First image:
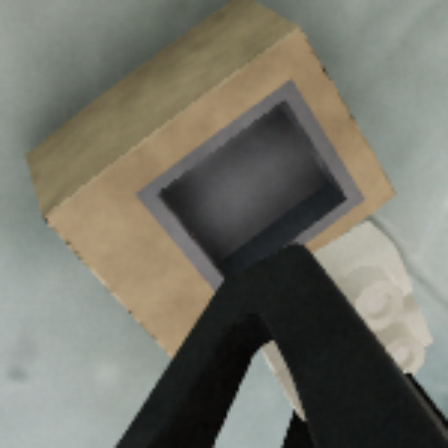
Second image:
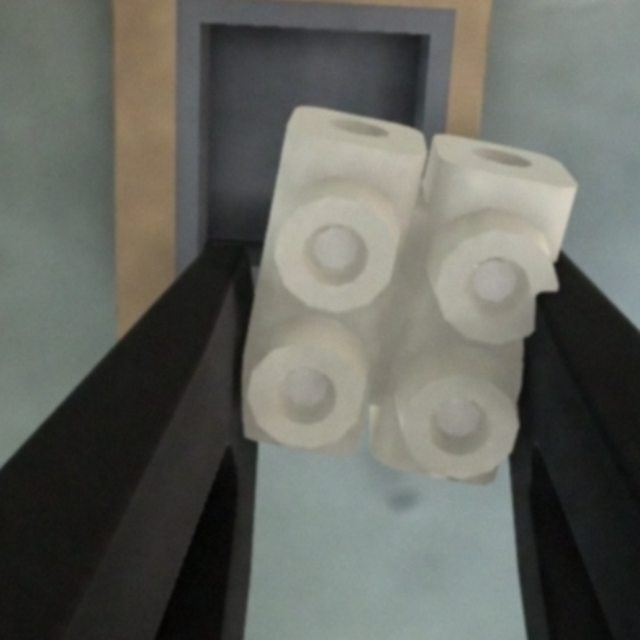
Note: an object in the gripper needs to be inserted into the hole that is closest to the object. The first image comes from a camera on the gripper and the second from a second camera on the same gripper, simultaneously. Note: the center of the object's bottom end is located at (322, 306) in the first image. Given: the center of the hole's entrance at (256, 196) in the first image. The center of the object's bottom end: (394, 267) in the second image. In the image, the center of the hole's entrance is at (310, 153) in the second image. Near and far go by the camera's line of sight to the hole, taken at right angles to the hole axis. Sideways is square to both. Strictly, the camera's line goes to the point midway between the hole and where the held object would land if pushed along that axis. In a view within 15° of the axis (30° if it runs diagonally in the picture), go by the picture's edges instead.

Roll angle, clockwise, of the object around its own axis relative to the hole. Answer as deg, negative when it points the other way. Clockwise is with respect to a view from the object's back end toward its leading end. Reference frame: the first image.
+8
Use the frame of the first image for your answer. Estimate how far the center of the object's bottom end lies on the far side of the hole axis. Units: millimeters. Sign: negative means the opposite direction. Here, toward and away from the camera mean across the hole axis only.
+7.3
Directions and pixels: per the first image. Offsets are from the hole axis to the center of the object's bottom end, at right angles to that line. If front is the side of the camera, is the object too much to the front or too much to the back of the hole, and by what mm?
Too much to the back, 7.3 mm.
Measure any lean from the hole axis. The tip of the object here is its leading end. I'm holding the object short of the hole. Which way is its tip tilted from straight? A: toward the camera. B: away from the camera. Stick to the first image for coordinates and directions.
B
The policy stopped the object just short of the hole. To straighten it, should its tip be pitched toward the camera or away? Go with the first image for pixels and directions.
Its tip should be pitched toward the camera.
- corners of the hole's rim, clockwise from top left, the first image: (156, 194), (285, 99), (347, 199), (230, 286)
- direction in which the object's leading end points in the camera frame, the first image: [-0.34, -0.46, 0.82]
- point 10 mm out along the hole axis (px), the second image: (308, 177)
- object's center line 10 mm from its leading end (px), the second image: (397, 316)
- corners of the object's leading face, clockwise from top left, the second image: (300, 103), (552, 156), (481, 417), (248, 370)
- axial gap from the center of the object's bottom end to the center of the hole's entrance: 26.2 mm
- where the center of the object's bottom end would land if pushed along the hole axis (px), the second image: (376, 180)
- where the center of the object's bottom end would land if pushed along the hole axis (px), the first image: (264, 234)
